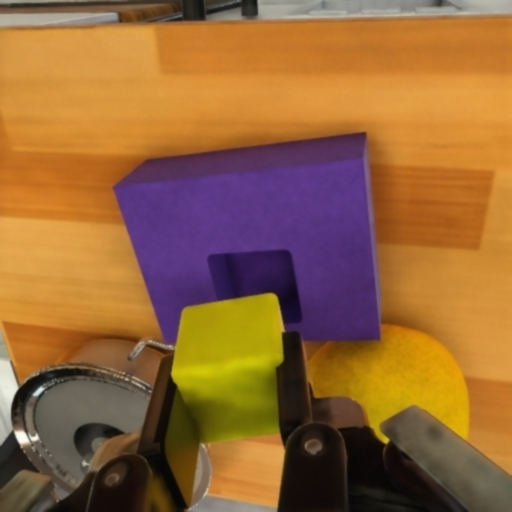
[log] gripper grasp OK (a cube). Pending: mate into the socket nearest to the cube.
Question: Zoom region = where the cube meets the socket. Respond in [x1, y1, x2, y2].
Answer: [120, 210, 350, 440]
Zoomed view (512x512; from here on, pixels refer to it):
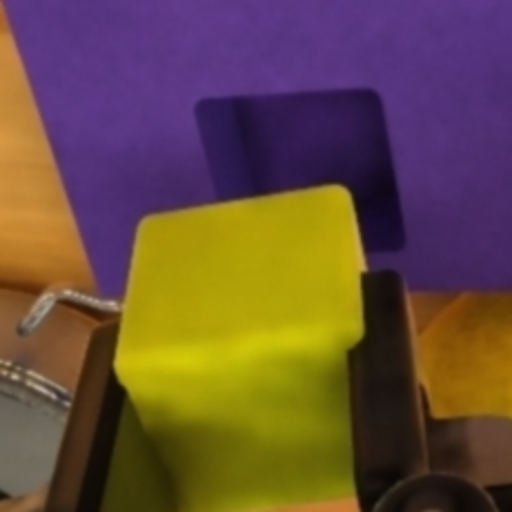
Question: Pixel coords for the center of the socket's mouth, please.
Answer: (301, 176)
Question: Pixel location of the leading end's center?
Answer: (263, 275)
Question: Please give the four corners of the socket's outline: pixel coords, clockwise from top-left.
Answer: (190, 99), (379, 86), (408, 251), (231, 256)
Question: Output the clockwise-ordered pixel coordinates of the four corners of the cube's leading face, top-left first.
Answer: (136, 211), (347, 176), (380, 334), (188, 363)
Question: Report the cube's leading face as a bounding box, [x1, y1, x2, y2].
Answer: [136, 176, 380, 363]
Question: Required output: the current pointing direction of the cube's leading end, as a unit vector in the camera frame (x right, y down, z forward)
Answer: [-0.02, -0.52, 0.85]
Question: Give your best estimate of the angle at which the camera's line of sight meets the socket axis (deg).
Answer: 35.4
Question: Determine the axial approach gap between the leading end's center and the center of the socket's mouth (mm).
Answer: 25.0
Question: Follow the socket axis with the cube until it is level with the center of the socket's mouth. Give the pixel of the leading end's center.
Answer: (301, 179)
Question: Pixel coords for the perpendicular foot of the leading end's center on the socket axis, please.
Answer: (262, 272)
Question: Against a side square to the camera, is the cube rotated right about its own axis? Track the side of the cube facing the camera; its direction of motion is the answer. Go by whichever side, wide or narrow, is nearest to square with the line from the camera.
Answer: no
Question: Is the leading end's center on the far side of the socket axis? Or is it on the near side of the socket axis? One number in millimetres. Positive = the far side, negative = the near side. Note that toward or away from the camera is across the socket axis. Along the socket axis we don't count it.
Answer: 0.4
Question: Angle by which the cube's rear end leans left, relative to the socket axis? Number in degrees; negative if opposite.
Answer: -13.3
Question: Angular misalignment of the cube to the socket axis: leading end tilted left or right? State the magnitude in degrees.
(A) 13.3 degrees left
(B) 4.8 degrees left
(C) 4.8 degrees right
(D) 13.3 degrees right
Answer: A
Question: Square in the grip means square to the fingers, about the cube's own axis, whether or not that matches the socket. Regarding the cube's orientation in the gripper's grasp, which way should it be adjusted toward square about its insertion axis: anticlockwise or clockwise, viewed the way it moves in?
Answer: Anticlockwise
